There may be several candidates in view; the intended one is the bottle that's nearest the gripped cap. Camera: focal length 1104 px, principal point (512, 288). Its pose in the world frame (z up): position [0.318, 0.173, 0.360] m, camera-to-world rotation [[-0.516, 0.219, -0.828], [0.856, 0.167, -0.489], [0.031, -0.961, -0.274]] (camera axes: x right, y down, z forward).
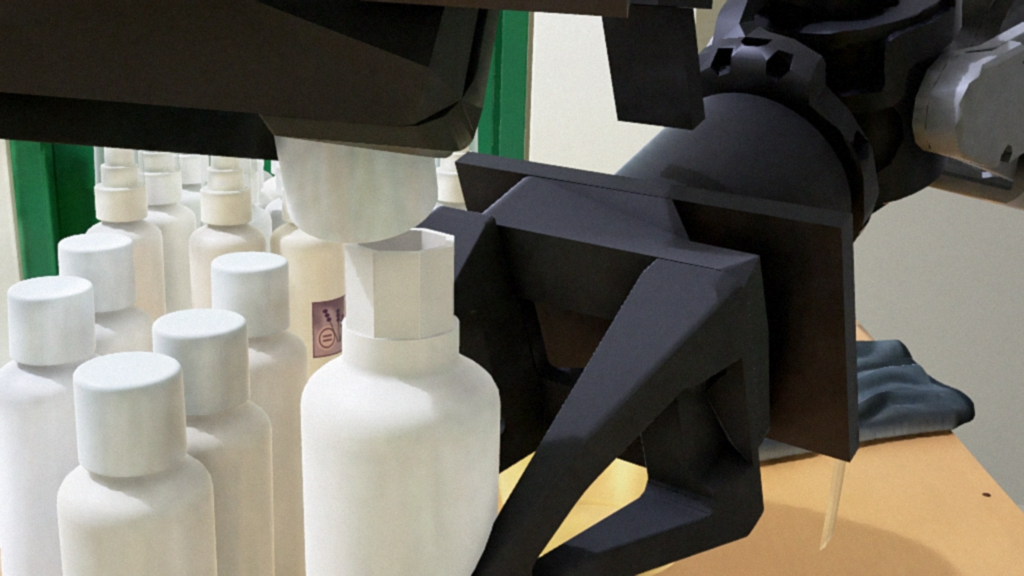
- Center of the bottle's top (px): (401, 239)
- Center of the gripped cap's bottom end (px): (363, 200)
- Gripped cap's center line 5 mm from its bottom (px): (360, 175)
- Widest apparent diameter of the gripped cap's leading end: 151 px
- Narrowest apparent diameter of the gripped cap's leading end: 83 px
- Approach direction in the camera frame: [-0.03, 0.96, 0.27]
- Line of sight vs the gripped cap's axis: 57°
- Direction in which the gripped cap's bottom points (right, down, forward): [0.04, 0.78, 0.62]
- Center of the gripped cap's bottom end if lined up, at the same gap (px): (401, 193)
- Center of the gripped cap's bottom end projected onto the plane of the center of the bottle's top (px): (363, 248)
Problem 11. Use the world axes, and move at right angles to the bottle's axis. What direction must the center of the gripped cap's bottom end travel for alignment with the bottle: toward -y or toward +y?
+y
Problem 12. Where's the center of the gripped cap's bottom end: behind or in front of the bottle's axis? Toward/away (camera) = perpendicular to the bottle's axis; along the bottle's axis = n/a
In front
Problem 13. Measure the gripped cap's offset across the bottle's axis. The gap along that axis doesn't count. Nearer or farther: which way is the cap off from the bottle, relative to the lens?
Nearer
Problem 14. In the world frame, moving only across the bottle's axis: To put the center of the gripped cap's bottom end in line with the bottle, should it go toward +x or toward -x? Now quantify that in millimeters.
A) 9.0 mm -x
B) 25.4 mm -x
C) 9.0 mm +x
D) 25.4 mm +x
A
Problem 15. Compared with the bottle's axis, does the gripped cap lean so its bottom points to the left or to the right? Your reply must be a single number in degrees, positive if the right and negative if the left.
6
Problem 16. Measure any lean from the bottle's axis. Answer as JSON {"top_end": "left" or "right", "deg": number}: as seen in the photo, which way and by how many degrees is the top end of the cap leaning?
{"top_end": "left", "deg": 6}
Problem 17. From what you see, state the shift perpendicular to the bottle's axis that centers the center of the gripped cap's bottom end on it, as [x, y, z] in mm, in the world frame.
[-9.0, 1.2, 0.0]
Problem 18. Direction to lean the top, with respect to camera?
Away from the camera.
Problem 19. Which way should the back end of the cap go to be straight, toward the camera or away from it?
Away from the camera, by 22°.
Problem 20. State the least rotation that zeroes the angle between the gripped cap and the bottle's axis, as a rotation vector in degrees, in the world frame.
[8, -21, 0]
